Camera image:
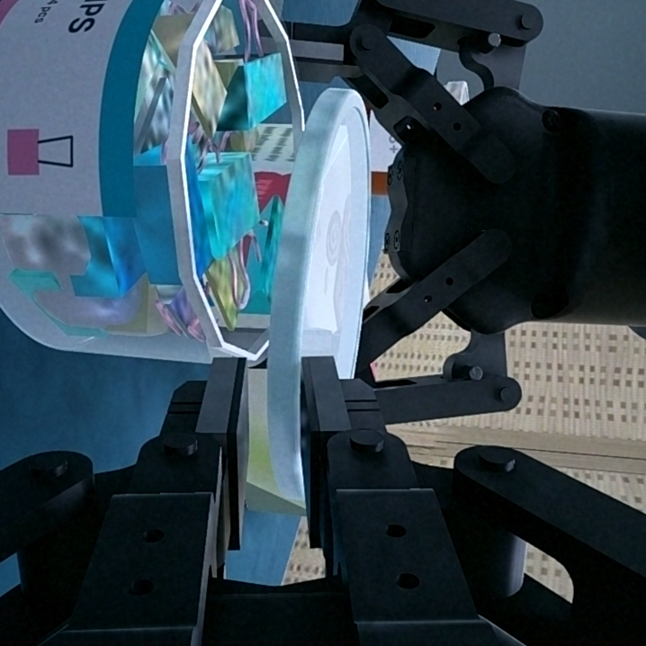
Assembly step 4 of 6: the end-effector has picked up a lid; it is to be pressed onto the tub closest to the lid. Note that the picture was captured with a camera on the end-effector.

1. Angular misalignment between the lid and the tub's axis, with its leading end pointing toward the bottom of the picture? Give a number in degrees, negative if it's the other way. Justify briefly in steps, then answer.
Leading end at [317, 297]
10 mm back along its center line: [356, 301]
If it were straight, that would be at [356, 299]
The difference has a component of 2.7 px toward the bottom of the picture
At about 3.94 px/mm, that's 2.7 / 3.94 = 0.7 mm
Its back end leans asin(0.7 / 10) = 4° that way, so its leading end points toward the top of the picture
Final answer: -4
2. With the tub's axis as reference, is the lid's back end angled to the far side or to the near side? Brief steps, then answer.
Leading end at [317, 297]
10 mm back along its center line: [356, 301]
If it were straight, that would be at [356, 299]
The difference has a component of 0.7 px to the far side
At about 0.89 px/mm, that's 0.7 / 0.89 = 0.8 mm
Its back end leans asin(0.8 / 10) = 5° that way, so its leading end points to the near side
Final answer: Far side
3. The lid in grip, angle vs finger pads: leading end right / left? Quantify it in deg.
75° left
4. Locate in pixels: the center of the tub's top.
[258, 179]
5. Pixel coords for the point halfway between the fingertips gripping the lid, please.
[274, 414]
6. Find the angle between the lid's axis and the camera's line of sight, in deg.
80
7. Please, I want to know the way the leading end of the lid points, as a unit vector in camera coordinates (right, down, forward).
[-0.98, -0.11, 0.19]
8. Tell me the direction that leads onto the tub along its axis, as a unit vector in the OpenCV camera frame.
[-0.96, -0.06, 0.28]
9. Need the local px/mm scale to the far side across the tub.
1.3
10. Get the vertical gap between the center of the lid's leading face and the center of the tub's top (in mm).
17.5
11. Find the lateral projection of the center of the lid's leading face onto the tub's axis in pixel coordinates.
[323, 179]
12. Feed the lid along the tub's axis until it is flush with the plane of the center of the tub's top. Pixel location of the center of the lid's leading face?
[253, 294]
